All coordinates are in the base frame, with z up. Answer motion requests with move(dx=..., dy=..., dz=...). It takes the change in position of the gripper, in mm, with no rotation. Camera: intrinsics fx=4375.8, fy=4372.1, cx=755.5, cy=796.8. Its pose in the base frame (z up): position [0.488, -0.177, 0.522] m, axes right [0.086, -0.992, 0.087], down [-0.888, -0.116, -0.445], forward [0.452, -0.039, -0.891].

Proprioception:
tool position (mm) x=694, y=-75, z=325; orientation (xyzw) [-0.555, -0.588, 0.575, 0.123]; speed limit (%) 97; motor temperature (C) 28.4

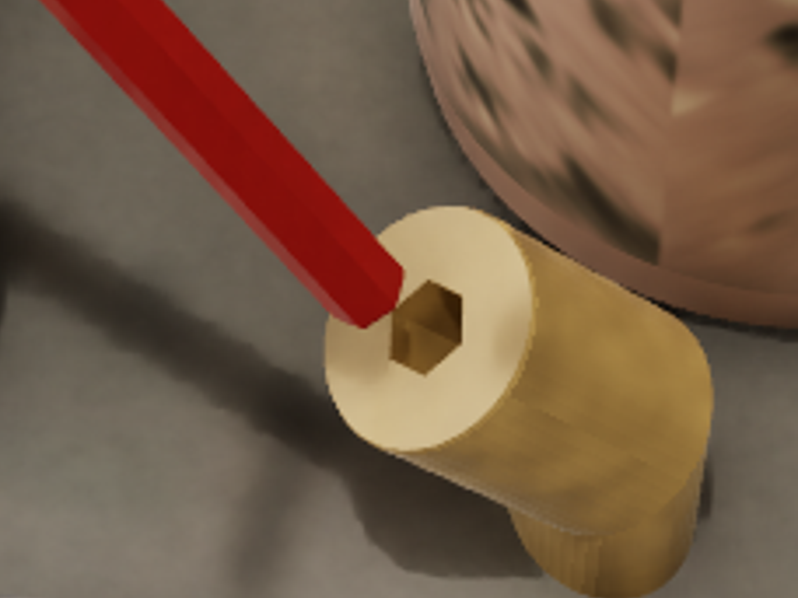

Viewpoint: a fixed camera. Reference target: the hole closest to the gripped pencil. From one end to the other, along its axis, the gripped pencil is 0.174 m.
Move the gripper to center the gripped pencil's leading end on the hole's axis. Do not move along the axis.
move(dx=1, dy=1, dz=-1)
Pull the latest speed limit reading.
97%
